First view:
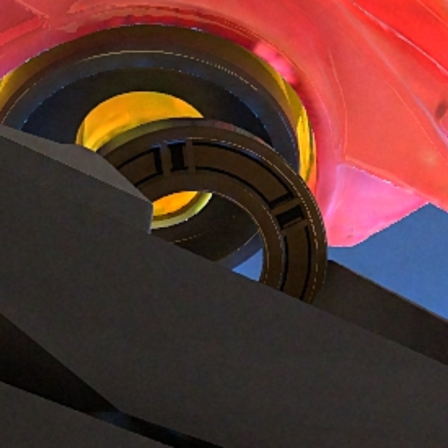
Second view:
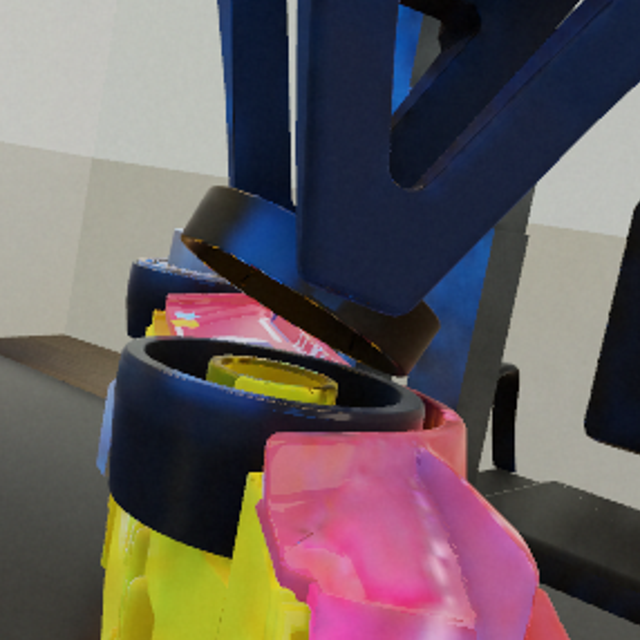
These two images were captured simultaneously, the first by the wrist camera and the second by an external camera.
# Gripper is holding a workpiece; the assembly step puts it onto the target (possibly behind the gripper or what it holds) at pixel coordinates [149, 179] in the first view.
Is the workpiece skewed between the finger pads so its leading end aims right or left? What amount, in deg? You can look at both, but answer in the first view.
Unclear from this view: somewhere between 42 deg left and 11 deg right. A closer look or another angle would help.
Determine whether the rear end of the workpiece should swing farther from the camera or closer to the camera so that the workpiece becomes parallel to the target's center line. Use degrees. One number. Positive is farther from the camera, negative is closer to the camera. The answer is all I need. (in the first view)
25
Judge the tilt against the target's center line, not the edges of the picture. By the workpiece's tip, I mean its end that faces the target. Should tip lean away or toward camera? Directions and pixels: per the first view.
toward
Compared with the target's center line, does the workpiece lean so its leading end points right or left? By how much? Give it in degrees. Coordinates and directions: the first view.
left, 5 deg
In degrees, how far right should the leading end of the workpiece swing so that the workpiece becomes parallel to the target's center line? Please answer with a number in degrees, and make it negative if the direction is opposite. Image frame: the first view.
5
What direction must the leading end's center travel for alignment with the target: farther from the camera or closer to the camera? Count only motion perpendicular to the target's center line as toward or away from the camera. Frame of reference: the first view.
closer
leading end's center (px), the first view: (184, 247)
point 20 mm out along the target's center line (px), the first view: (151, 271)
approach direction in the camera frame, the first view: [-0.10, -0.69, 0.72]
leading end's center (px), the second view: (288, 306)
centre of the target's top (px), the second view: (273, 371)
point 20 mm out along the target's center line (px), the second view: (296, 245)
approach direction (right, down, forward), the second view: [-0.16, 0.98, 0.12]
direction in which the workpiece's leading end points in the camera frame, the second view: [-0.55, 0.84, -0.02]
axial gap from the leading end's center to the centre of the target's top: 11.1 mm
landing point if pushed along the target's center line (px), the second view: (274, 379)
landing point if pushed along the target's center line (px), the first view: (182, 198)
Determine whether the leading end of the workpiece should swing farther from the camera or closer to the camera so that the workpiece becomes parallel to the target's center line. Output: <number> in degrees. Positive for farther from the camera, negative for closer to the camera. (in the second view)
14
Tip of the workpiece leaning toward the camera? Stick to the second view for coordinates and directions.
Yes
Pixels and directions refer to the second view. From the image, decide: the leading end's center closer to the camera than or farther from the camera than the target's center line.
closer
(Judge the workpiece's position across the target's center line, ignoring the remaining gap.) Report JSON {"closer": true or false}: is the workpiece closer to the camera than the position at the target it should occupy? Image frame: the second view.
{"closer": true}
